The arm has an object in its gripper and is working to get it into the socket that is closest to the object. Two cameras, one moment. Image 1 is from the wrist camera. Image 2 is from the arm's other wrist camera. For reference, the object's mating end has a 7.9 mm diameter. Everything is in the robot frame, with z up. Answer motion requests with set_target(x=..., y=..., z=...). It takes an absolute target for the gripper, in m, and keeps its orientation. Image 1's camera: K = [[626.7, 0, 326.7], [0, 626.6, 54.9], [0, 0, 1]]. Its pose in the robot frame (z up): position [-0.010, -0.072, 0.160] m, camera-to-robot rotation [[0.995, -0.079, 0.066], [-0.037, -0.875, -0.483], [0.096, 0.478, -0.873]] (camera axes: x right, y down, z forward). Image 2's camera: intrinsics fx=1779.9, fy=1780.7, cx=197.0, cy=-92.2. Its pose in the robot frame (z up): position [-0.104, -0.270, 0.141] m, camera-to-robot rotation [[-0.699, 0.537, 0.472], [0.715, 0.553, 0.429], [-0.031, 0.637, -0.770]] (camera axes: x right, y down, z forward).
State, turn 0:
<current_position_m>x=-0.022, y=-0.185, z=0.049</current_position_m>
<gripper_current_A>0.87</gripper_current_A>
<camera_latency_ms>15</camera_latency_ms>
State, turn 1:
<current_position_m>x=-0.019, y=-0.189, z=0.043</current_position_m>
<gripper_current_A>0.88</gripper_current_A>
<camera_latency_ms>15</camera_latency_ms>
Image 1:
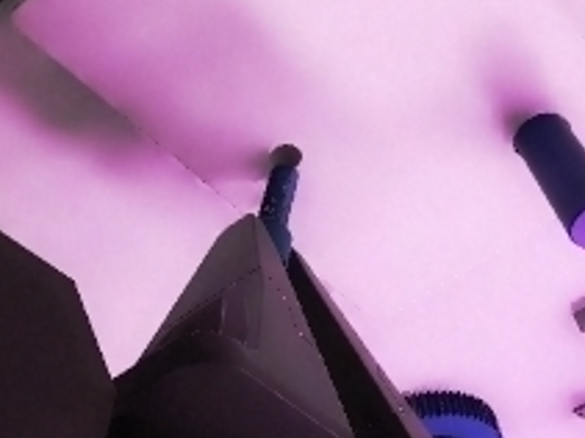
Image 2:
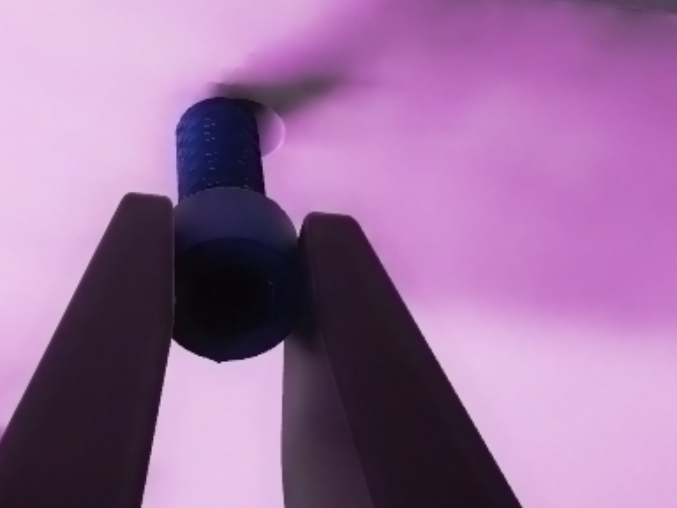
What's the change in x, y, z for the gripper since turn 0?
x=0.003, y=-0.004, z=-0.006
